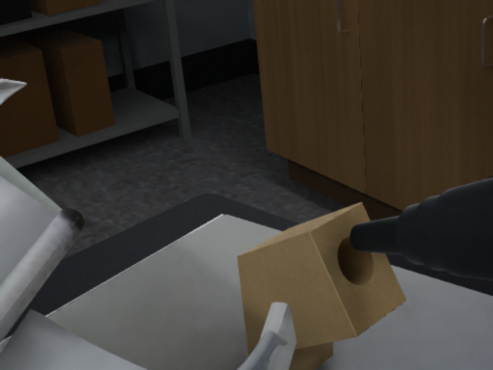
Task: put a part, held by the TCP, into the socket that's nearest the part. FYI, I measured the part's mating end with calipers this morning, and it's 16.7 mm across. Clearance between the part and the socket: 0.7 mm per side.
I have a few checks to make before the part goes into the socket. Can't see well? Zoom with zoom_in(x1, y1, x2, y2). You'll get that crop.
zoom_in(270, 140, 490, 360)
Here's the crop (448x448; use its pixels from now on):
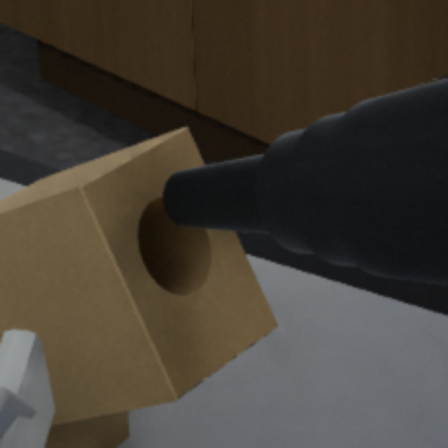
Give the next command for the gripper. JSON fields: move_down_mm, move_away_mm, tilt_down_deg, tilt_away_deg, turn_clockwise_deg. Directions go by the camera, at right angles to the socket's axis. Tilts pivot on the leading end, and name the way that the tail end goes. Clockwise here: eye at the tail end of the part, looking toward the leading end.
{"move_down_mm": 7.4, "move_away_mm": 1.3, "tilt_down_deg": -9, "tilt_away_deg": 9, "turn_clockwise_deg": 0}
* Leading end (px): x=185, y=198
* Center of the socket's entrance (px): x=175, y=245
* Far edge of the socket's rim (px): x=207, y=235
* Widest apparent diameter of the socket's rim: 102 px
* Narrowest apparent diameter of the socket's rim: 70 px
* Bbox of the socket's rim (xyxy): [138, 196, 211, 295]
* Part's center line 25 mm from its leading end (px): x=282, y=193
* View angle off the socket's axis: 47°
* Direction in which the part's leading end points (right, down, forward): [-0.53, 0.09, 0.84]
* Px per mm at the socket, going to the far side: 3.8
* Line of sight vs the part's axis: 39°
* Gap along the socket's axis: 6.9 mm
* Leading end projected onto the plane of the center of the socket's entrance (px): x=158, y=207
